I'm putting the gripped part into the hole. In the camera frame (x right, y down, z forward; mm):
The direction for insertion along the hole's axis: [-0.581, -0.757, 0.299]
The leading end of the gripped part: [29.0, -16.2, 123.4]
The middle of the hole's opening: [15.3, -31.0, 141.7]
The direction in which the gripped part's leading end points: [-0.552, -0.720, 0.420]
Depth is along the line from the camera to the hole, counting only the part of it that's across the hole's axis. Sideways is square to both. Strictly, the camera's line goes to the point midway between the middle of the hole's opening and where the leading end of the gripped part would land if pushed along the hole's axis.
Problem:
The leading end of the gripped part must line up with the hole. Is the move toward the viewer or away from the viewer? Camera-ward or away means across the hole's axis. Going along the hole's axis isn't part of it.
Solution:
away
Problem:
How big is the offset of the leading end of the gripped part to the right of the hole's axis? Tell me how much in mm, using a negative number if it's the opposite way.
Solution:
4.7
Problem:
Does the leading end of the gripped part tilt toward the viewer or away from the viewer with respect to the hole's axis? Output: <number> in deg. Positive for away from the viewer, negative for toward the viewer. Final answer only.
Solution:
7
